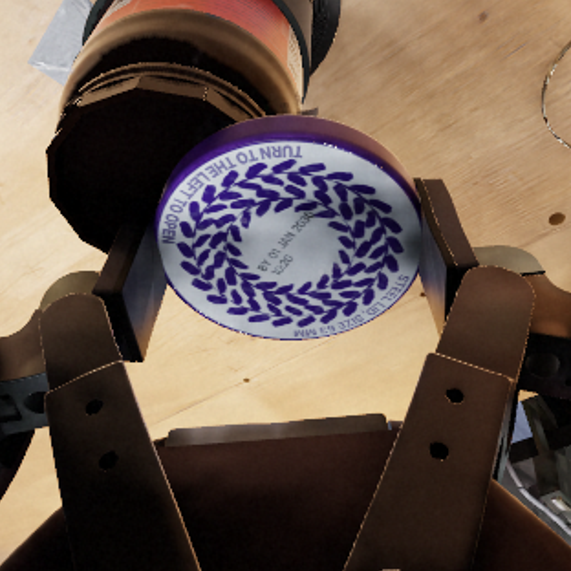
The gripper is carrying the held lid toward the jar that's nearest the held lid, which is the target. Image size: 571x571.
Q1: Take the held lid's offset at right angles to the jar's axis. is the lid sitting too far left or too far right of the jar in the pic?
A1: too far right
